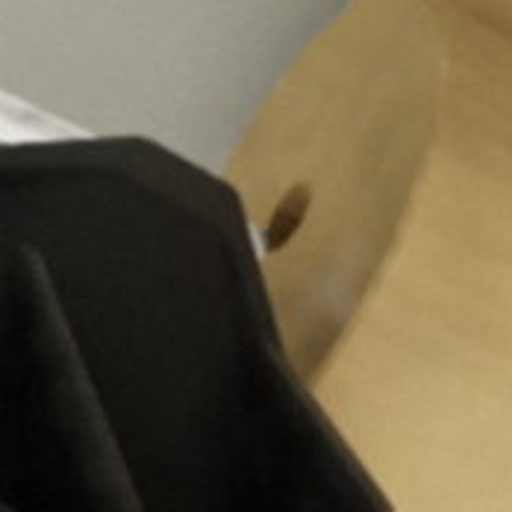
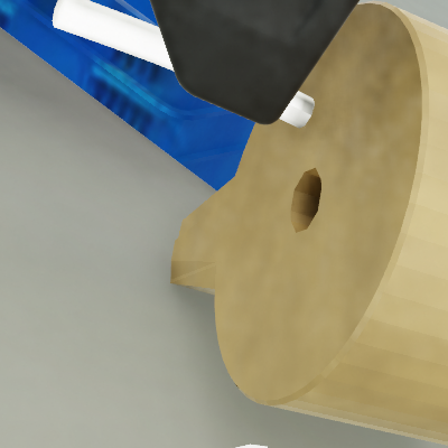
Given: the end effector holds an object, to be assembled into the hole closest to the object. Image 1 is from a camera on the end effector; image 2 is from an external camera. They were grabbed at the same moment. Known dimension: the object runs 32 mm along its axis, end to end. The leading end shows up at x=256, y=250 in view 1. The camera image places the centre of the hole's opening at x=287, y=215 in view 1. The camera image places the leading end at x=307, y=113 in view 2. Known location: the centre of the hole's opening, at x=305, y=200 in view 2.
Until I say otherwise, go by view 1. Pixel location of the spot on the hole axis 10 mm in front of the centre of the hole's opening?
x=204, y=172
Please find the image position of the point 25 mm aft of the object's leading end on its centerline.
x=32, y=132
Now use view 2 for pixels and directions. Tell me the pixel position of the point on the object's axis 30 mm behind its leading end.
x=71, y=14
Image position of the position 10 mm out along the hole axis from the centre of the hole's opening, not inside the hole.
x=235, y=177
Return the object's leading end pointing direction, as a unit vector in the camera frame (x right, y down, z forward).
[0.82, 0.28, 0.51]
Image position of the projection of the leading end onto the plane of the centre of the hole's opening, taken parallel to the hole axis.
x=341, y=126
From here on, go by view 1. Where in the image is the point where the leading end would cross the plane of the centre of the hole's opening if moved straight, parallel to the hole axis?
x=299, y=272
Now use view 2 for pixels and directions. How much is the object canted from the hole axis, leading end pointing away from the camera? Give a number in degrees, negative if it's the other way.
-1.1
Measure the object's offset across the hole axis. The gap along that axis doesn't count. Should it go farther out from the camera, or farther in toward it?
Farther out from the camera, 3.1 mm.
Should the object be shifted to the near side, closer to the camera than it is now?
No
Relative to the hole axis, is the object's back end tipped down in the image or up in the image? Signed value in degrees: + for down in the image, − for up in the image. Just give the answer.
-2.5
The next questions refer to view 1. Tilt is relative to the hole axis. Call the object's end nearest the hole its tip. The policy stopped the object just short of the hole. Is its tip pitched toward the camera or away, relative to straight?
Its tip is pitched away from the camera.
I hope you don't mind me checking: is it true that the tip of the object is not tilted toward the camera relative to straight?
Yes
